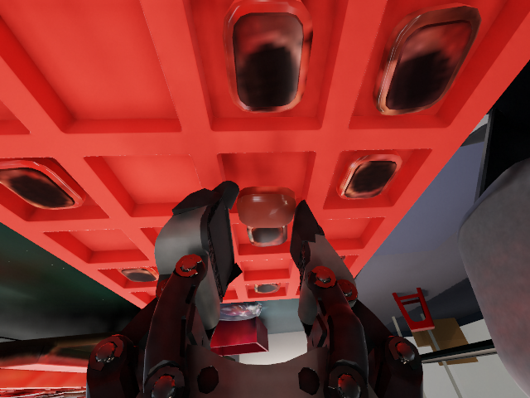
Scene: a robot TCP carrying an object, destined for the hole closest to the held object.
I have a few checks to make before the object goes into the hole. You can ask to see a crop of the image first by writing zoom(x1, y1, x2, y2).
zoom(170, 120, 350, 300)
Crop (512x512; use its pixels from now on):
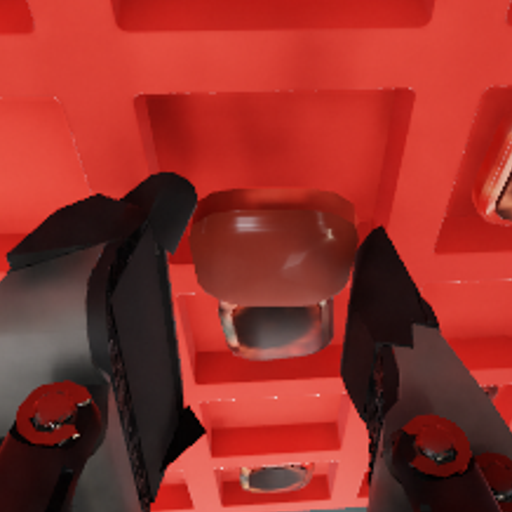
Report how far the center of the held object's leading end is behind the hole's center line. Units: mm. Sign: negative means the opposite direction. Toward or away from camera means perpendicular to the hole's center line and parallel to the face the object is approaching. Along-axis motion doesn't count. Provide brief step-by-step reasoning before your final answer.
Leading end at (273, 232), hole at (276, 189)
Gap along the axis ≈ 7.6 mm
Pushed straight in, it lands at (270, 205)
Its miss has a component of 15.0 px away from the viewer
Scale that way ≈ 3.12 px/mm
Offset = 15.0 / 3.12 = 4.8 mm
Answer: 4.8
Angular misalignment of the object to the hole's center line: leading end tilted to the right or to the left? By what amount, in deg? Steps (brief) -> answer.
Leading end at (273, 232)
10 mm back along its center line: (273, 275)
If it were straight, that would be at (276, 271)
The difference has a component of 4.1 px to the left
At about 4.99 px/mm, that's 4.1 / 4.99 = 0.8 mm
Its rear end leans asin(0.8 / 10) = 5° that way, so its leading end points to the right
Answer: right, 5°
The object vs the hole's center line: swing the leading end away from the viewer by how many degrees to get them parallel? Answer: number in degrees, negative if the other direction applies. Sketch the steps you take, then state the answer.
Leading end at (273, 232)
10 mm back along its center line: (273, 275)
If it were straight, that would be at (276, 271)
The difference has a component of 4.1 px away from the viewer
At about 2.87 px/mm, that's 4.1 / 2.87 = 1.4 mm
Its rear end leans asin(1.4 / 10) = 8° that way, so its leading end points toward the viewer
Answer: 8
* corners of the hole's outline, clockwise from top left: (131, 95), (421, 83), (381, 257), (167, 269)
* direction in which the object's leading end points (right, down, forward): [0.00, -0.86, 0.51]
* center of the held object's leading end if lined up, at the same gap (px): (279, 216)
